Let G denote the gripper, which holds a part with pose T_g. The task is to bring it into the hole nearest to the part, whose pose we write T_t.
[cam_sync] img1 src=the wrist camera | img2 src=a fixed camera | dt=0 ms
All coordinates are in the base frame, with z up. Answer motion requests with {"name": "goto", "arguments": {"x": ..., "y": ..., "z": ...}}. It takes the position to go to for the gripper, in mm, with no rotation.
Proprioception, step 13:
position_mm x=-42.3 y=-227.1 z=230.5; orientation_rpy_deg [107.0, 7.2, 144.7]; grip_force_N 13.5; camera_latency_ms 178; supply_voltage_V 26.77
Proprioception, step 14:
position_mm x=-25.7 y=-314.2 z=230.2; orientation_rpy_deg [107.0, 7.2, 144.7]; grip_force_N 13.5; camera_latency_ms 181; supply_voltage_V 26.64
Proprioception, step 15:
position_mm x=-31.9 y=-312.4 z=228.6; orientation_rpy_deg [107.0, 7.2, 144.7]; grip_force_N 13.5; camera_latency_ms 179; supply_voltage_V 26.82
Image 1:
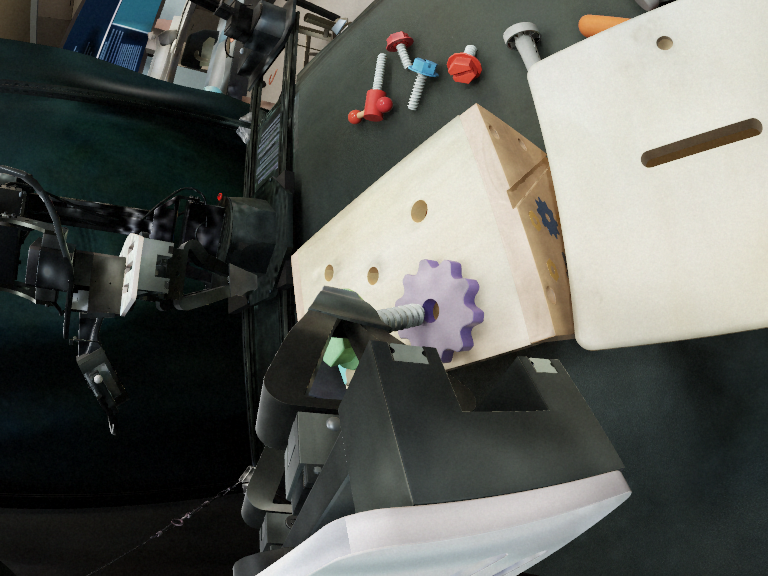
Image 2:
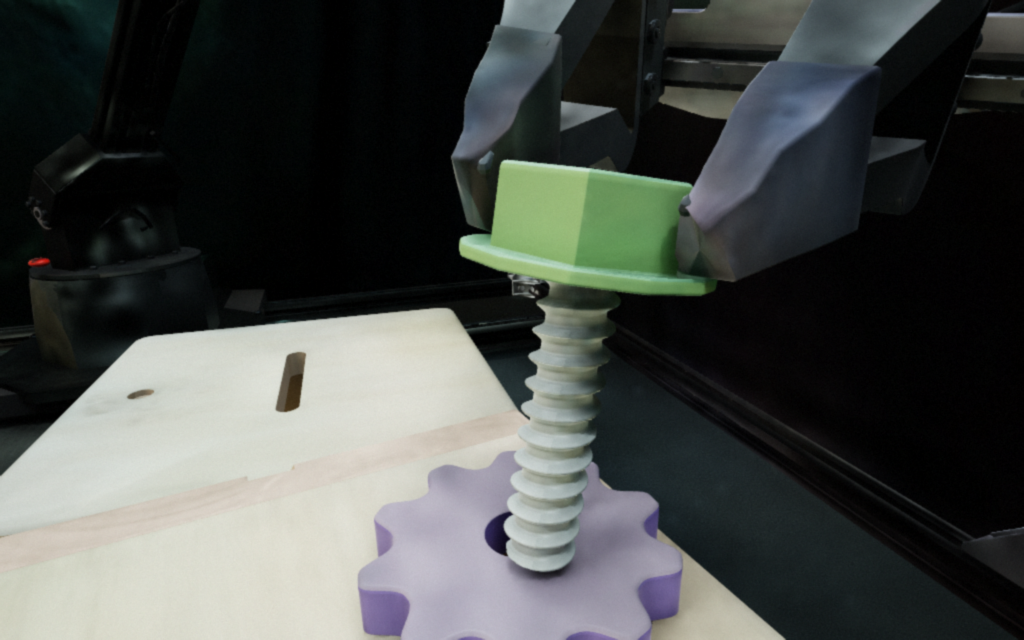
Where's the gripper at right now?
x=-31.9 y=-312.4 z=228.6
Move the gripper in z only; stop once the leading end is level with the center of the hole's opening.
{"name": "goto", "arguments": {"x": -31.9, "y": -312.4, "z": 227.3}}
